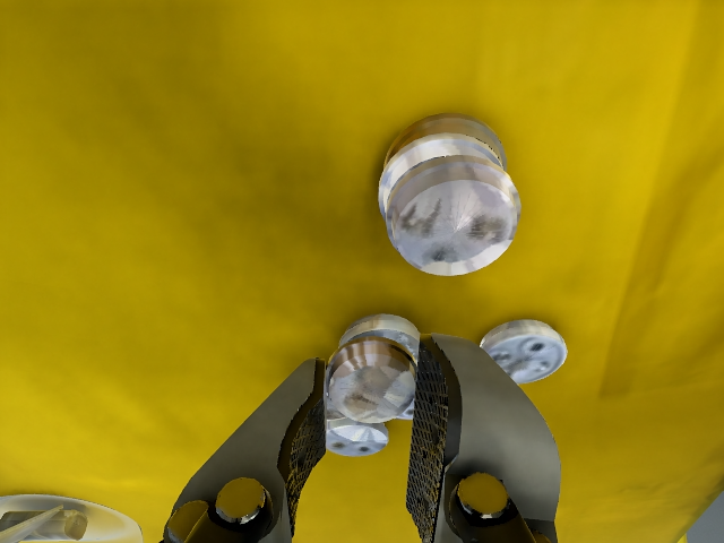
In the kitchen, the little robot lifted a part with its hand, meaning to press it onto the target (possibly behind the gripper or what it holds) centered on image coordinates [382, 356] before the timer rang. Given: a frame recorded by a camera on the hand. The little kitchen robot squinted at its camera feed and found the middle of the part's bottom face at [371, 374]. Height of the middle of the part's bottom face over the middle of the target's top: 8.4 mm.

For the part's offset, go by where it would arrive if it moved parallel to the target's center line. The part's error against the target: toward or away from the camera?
Toward
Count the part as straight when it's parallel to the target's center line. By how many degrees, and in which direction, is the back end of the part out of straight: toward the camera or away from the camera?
19°, toward the camera
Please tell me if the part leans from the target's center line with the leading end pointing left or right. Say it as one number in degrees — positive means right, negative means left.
-1
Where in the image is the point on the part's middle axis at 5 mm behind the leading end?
[372, 386]
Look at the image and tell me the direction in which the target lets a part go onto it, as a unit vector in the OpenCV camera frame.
[0.00, -0.69, 0.73]
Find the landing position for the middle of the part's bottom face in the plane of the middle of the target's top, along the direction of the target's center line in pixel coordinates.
[371, 350]
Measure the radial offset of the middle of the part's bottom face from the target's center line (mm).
4 mm
